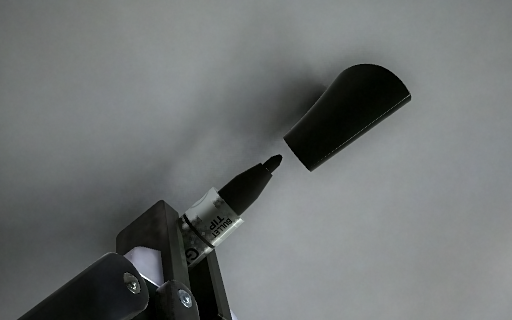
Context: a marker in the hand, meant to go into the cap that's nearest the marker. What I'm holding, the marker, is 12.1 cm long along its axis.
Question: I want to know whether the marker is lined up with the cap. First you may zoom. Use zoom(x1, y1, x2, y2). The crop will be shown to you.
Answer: zoom(200, 100, 330, 230)
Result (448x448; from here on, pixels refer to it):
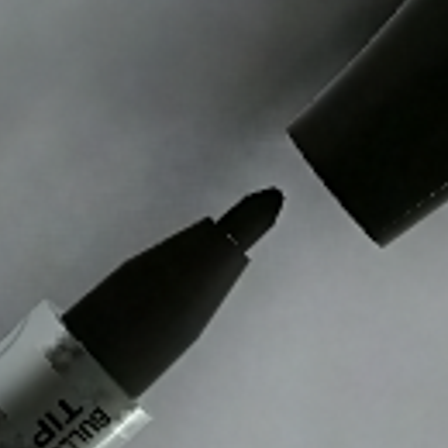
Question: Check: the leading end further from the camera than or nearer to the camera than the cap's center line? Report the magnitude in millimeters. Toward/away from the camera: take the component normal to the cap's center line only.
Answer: Hard to tell from this view: somewhere between 15.0 mm nearer and 3.0 mm further. I'd look again from closer, or from another side.
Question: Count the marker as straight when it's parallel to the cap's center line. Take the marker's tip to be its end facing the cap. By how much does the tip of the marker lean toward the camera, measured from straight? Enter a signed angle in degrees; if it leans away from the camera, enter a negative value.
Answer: -11°
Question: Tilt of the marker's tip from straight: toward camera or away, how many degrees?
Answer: Away, 11°
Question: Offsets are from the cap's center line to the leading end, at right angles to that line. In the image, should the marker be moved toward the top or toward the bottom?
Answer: Bottom
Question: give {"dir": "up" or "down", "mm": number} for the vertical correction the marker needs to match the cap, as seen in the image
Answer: {"dir": "down", "mm": 3.0}
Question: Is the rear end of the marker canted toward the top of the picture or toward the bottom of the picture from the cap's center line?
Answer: Down
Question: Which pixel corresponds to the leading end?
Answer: (281, 190)
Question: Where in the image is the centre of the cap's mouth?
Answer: (334, 187)
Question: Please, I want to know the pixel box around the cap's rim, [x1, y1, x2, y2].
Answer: [291, 134, 377, 240]
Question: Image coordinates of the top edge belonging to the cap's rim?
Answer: (291, 134)
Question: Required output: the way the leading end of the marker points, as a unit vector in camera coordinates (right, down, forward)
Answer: [0.74, -0.67, 0.03]
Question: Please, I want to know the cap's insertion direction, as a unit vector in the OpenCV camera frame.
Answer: [0.77, -0.62, -0.16]
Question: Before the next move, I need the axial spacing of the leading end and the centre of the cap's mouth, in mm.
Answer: 3.9
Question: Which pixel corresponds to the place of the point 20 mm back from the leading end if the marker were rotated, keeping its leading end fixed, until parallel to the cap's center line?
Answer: (124, 317)
